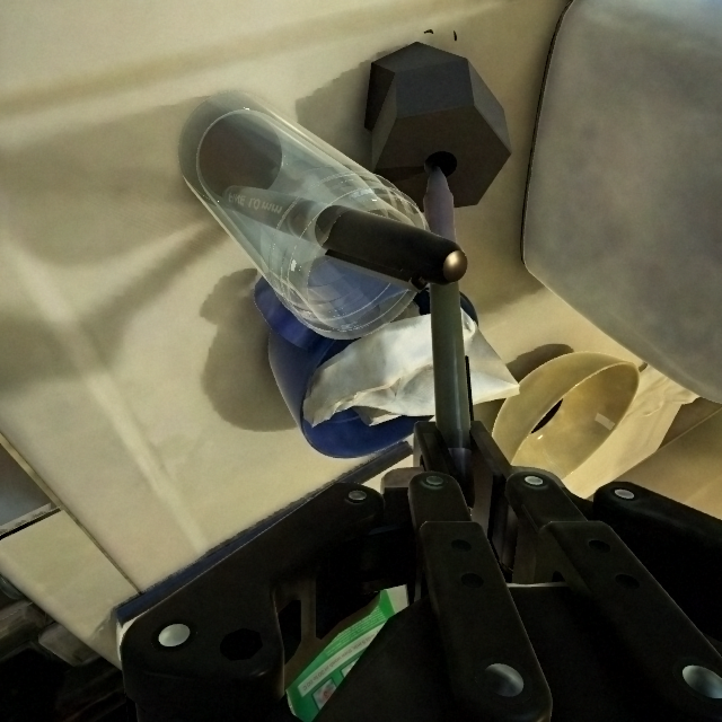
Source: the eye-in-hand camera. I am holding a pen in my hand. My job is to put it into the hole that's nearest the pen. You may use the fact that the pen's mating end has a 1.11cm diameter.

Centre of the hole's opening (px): (440, 165)
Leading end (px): (436, 168)
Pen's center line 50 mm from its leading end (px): (443, 272)
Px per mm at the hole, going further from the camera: 2.1
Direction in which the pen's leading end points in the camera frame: [0.02, -0.89, 0.46]
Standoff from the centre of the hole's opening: 0.18 cm
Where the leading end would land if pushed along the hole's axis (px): (435, 165)
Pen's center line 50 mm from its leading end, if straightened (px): (444, 266)

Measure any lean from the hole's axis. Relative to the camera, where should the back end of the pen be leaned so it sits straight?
Toward the camera

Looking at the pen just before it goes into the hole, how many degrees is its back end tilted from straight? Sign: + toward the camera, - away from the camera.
-3°
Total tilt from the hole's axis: 4 degrees
